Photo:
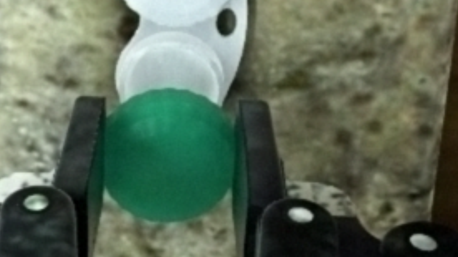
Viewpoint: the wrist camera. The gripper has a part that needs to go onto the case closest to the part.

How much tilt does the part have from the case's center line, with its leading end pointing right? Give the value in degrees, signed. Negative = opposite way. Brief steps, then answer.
Leading end at [167, 147]
10 mm back along its center line: [169, 174]
If it were straight, that would be at [165, 169]
The difference has a component of 3.7 px right
At about 4.63 px/mm, that's 3.7 / 4.63 = 0.8 mm
Its back end leans asin(0.8 / 10) = 5° that way, so its leading end points left
Final answer: -5
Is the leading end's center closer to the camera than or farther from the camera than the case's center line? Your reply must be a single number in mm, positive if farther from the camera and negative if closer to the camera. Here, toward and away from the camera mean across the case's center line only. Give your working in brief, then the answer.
Leading end at [167, 147], case at [171, 91]
Gap along the axis ≈ 21.9 mm
Pushed straight on, it lands at [169, 105]
Its miss has a component of 14.6 px farther from the camera
Scale that way ≈ 3.57 px/mm
Offset = 14.6 / 3.57 = 4.1 mm
Final answer: 4.1
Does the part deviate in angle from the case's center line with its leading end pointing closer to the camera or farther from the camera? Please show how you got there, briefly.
If it were straight, the part would be seen about 29° from end-on
It's seen about 35° from end-on
Its back end leans 35 - 29 = 6° farther from the camera, so its leading end points closer to the camera
Final answer: Closer
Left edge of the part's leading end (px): [96, 145]
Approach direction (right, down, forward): [0.04, -0.33, 0.94]
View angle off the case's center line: 25°
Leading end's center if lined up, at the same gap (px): [168, 131]
